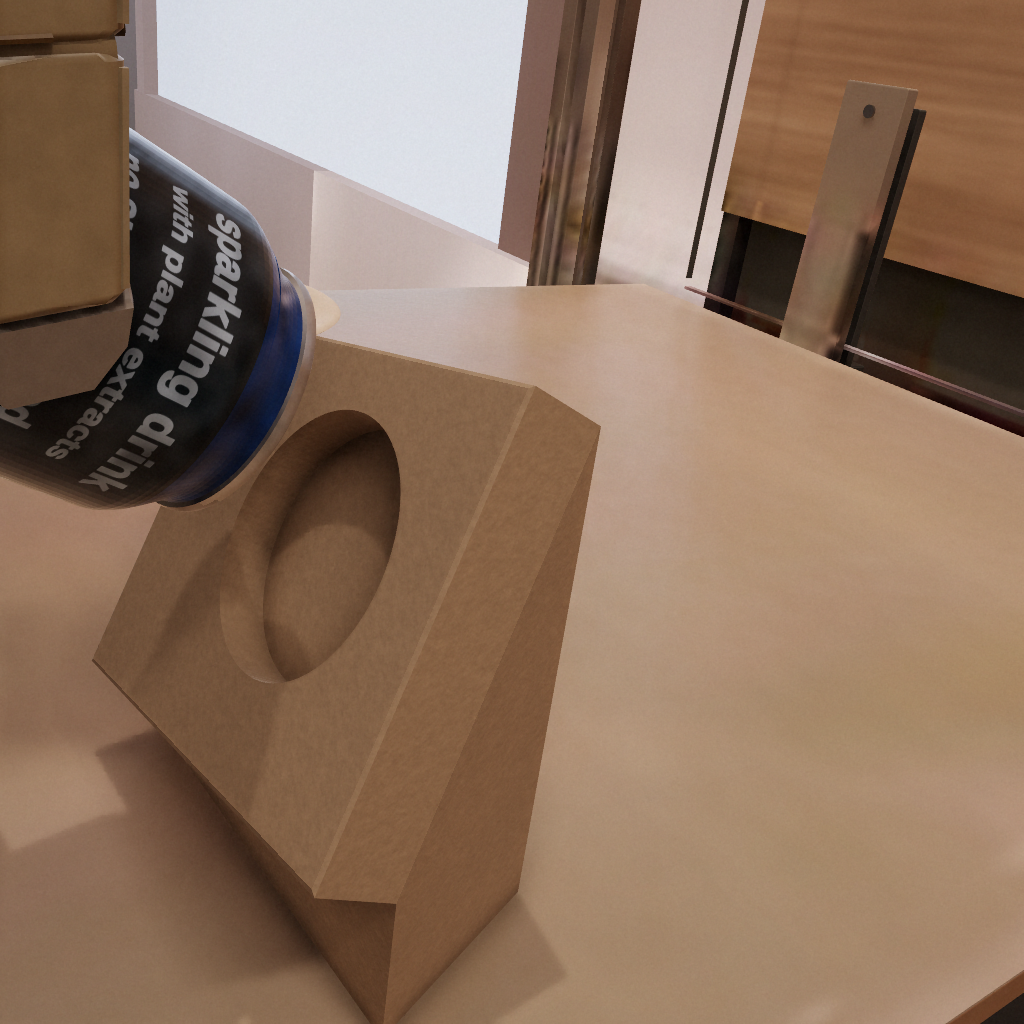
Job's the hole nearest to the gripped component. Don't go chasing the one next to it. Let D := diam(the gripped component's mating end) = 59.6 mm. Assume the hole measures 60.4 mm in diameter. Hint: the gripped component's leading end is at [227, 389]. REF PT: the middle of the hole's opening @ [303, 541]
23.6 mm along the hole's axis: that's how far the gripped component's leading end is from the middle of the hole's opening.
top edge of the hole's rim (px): [359, 411]
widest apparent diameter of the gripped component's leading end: 265 px
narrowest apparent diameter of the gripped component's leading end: 136 px
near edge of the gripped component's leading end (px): [298, 413]
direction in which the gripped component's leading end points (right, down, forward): [0.60, 0.33, 0.73]
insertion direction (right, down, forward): [0.66, 0.32, 0.68]
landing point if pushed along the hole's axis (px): [317, 431]
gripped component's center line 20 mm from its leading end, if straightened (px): [138, 347]

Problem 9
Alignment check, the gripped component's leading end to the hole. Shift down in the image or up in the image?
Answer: down

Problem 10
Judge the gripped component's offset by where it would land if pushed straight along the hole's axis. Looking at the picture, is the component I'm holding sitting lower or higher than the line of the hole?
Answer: higher

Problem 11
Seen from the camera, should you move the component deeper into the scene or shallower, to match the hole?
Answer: Shallower

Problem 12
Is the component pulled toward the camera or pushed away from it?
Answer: pushed

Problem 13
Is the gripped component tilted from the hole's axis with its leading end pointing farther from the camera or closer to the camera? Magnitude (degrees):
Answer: farther, 4°

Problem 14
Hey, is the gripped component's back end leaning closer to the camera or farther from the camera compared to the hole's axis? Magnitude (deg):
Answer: closer, 4°
